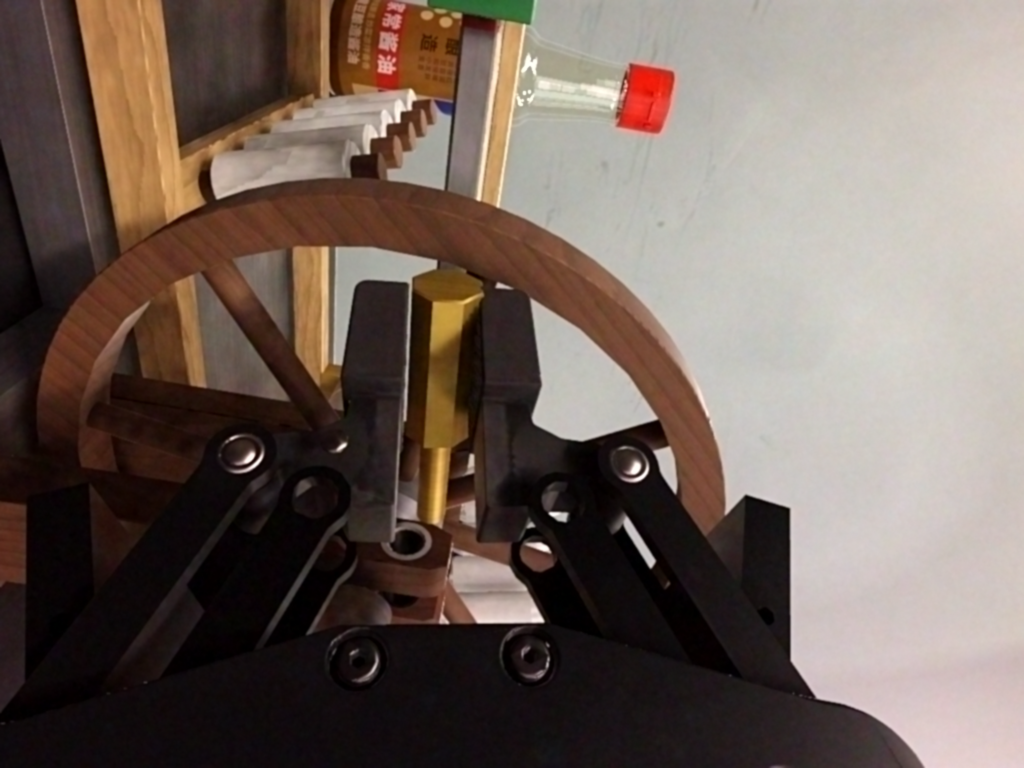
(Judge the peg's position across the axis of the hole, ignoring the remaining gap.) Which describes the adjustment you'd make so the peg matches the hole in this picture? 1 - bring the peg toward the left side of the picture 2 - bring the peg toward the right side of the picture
1
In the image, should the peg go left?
Yes
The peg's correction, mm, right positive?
-3.9 mm
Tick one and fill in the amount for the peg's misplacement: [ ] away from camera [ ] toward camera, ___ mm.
Away from camera, 1.8 mm
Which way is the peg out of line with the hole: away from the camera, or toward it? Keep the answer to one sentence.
It is out of line away from the camera.
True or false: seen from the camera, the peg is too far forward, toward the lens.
False
